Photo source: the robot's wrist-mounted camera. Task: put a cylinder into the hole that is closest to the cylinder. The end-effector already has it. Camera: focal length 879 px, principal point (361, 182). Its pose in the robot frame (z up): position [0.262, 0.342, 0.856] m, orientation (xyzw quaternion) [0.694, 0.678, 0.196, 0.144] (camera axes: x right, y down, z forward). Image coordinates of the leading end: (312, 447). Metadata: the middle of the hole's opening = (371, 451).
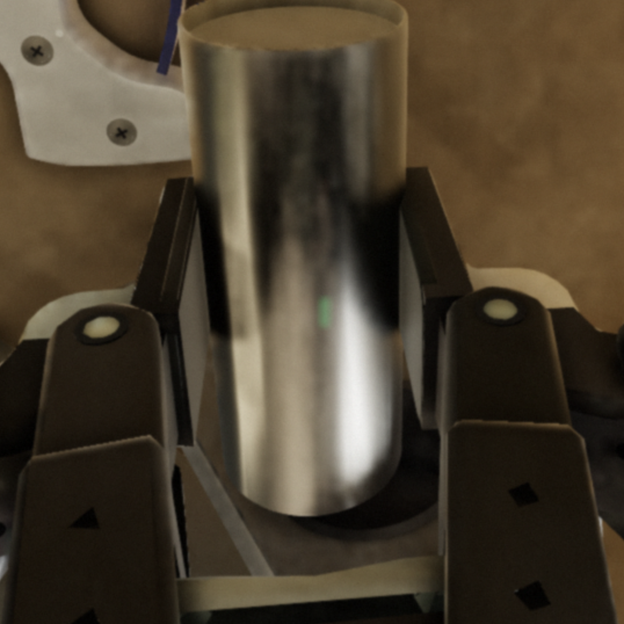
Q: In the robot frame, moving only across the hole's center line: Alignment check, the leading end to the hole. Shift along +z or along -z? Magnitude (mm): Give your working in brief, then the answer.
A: Move right ≈ 10.1 mm, along [-0.16, 0.98, -0.11]
Move to the far side ≈ 2.8 mm, along [0.02, -0.11, -0.99]
z: 10.1 × -0.11 + 2.8 × -0.99 = -3.9 mm
=> -z, 3.9 mm

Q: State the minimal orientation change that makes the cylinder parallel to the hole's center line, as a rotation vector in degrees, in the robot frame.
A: [0, 1, 9]

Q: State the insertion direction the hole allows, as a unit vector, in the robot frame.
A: [0.99, 0.16, 0.00]

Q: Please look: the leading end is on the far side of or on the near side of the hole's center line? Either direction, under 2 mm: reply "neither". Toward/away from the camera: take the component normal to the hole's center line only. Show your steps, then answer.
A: Leading end at (312, 447), hole at (371, 451)
Gap along the axis ≈ 7.5 mm
Pushed straight in, it lands at (320, 477)
Its miss has a component of 11.4 px to the near side
Scale that way ≈ 4.1 px/mm
Offset = 11.4 / 4.1 = 2.8 mm
=> Near side

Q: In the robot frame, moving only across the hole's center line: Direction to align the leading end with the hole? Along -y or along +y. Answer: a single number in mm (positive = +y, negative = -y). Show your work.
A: Move right ≈ 10.1 mm, along [-0.16, 0.98, -0.11]
Move to the far side ≈ 2.8 mm, along [0.02, -0.11, -0.99]
y: 10.1 × 0.98 + 2.8 × -0.11 = 9.6 mm
=> 9.6

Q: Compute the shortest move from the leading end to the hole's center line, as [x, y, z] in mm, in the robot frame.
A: [-1.5, 9.6, -3.9]

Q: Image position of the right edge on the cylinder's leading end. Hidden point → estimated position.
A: (399, 434)

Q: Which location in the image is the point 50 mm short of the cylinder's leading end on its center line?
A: (301, 194)

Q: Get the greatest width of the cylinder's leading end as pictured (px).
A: 178 px

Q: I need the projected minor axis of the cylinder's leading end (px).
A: 127 px

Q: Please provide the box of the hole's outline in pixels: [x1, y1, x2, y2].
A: [280, 387, 464, 529]

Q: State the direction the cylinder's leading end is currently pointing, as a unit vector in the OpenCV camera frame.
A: [0.01, 0.89, 0.45]

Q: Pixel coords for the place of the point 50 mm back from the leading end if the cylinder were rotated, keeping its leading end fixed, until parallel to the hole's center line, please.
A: (249, 203)
